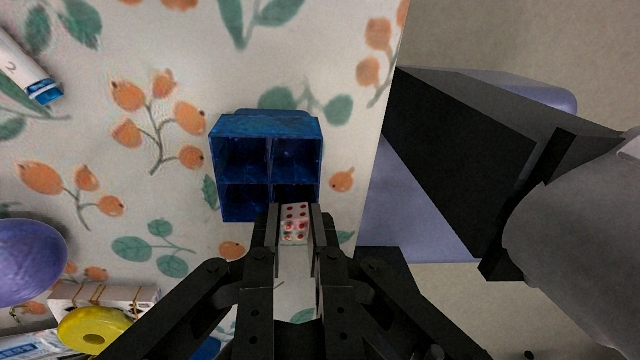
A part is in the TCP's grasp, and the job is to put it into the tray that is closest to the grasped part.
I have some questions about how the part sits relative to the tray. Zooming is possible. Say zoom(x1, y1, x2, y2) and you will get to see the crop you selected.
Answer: zoom(230, 160, 340, 270)
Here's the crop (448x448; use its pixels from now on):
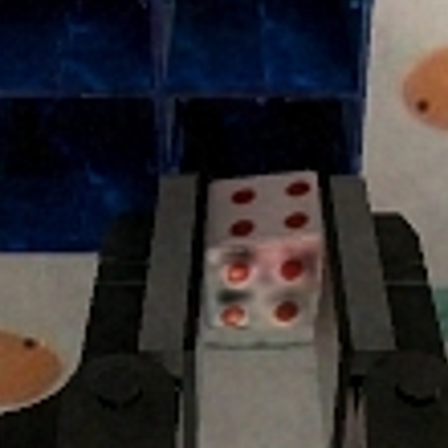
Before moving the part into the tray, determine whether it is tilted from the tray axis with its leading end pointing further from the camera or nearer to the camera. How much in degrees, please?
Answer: 1° nearer
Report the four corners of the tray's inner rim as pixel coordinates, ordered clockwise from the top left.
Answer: (164, 98), (357, 100), (346, 248), (168, 249)
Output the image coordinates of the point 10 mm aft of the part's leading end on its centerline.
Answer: (263, 257)
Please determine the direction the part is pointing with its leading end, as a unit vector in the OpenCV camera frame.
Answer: [-0.10, -0.53, 0.84]
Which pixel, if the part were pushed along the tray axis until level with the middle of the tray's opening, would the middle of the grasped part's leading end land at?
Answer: (261, 165)
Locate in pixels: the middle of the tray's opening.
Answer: (259, 177)
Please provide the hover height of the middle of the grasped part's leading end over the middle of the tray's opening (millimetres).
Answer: 11.9
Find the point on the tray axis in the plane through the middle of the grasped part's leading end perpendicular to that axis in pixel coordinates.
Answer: (260, 224)
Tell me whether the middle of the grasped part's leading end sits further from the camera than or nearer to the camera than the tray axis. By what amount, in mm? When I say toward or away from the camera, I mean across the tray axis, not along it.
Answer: 2.2 mm nearer
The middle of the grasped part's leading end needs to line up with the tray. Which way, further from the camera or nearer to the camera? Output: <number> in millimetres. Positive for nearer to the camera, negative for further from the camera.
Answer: -2.2
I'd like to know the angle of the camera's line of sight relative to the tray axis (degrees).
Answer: 36
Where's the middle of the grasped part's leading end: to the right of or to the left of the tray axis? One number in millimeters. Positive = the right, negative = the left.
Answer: 0.3
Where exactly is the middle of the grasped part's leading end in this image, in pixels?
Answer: (262, 212)
